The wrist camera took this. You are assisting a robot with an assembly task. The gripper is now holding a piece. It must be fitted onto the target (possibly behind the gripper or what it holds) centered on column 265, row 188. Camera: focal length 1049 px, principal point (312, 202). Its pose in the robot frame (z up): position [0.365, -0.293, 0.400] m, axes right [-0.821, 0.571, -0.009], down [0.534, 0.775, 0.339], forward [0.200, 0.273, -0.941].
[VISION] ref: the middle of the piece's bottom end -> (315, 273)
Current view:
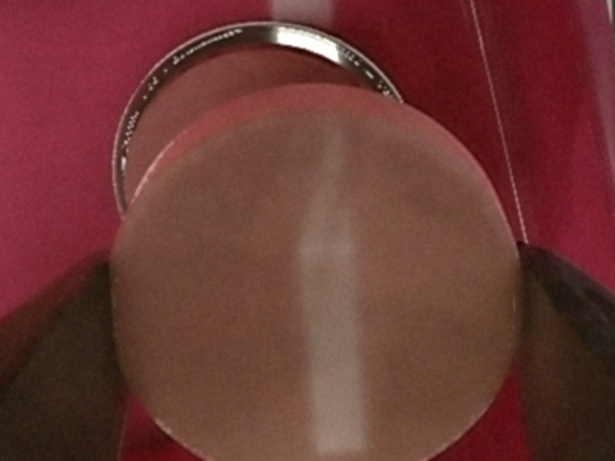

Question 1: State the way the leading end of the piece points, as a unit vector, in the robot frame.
[-0.01, 0.00, -1.00]
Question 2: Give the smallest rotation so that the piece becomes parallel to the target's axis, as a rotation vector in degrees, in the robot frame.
[0, 0, 0]
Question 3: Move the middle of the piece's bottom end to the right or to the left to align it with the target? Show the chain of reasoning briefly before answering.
Leading end at (315, 273), target at (265, 188)
Gap along the axis ≈ 32.7 mm
Pushed straight on, it lands at (316, 197)
Its miss has a component of 52.1 px to the right
Scale that way ≈ 5.81 px/mm
Offset = 52.1 / 5.81 = 9.0 mm
So: Left
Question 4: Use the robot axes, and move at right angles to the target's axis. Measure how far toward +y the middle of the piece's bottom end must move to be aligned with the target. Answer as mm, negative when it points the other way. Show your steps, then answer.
Move to the right ≈ -9.0 mm, along [-0.77, 0.64, 0.00]
Move further from the camera ≈ -0.9 mm, along [0.64, 0.77, 0.00]
y: -9.0 × 0.64 + -0.9 × 0.77 = -6.5 mm
So: -6.5
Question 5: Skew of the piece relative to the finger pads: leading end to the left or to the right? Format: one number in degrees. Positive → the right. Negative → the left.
0
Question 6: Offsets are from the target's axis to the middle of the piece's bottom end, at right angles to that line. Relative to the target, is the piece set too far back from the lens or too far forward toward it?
Too far back from the lens, 0.9 mm.
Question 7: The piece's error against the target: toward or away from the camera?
Away
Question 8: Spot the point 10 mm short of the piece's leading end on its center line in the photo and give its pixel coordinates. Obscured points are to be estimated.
(314, 303)
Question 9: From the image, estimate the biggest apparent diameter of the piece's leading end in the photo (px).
390 px
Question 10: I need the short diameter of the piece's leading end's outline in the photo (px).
357 px
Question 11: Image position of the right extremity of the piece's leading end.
(509, 290)
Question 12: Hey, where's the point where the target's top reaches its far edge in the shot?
(255, 315)
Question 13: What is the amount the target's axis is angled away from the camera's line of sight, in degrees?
19°
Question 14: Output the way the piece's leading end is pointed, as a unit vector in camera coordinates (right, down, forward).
[0.02, -0.34, 0.94]
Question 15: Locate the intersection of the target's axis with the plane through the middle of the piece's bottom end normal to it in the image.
(253, 262)
